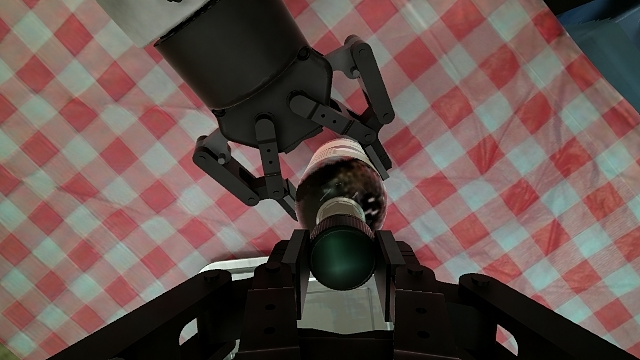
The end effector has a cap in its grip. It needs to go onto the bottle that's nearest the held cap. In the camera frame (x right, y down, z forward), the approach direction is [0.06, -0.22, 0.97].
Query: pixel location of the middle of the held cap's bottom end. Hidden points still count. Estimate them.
[342, 244]

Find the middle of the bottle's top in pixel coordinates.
[340, 230]

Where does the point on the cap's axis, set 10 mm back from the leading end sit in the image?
[342, 252]

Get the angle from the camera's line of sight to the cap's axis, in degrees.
22

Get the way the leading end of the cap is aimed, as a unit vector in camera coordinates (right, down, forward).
[0.05, -0.20, 0.98]

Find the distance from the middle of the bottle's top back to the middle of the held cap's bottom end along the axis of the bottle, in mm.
29.2

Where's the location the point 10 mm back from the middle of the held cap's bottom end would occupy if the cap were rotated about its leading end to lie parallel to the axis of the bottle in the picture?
[342, 253]

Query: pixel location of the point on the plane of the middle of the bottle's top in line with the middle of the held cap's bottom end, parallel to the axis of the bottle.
[341, 222]

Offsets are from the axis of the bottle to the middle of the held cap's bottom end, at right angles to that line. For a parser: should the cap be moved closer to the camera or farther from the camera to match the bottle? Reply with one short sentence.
It should be moved farther from the camera.

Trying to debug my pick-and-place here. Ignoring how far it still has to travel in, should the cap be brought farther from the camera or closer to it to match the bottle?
Farther

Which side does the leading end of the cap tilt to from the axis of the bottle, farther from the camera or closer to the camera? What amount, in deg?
1 deg farther
